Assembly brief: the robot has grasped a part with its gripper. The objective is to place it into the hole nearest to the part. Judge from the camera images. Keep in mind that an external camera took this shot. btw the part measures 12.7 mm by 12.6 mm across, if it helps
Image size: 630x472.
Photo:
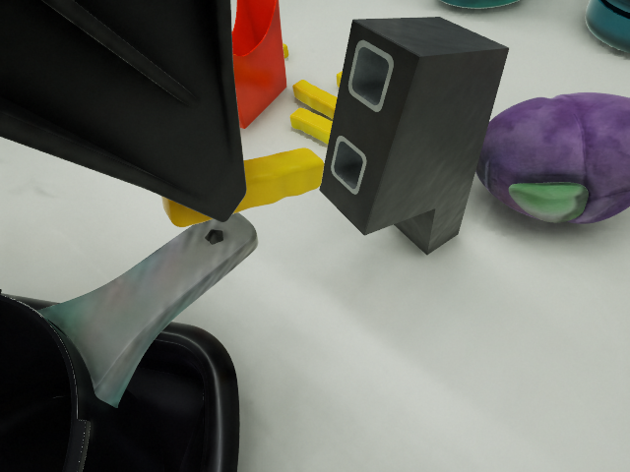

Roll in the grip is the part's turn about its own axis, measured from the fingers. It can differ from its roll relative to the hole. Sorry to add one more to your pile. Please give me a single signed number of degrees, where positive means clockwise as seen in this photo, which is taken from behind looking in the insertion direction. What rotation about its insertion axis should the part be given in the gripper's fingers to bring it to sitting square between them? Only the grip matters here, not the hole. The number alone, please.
-8.8
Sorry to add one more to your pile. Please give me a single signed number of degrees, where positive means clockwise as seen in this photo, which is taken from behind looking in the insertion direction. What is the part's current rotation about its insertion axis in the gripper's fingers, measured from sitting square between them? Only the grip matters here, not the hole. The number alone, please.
8.8
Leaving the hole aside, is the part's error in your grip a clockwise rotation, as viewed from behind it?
Yes
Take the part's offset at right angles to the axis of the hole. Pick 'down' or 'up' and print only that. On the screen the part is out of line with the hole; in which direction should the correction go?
down
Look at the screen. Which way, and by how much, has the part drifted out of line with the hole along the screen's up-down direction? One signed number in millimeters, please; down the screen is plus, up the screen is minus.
-2.1 mm
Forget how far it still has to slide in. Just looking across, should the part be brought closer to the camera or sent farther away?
farther away
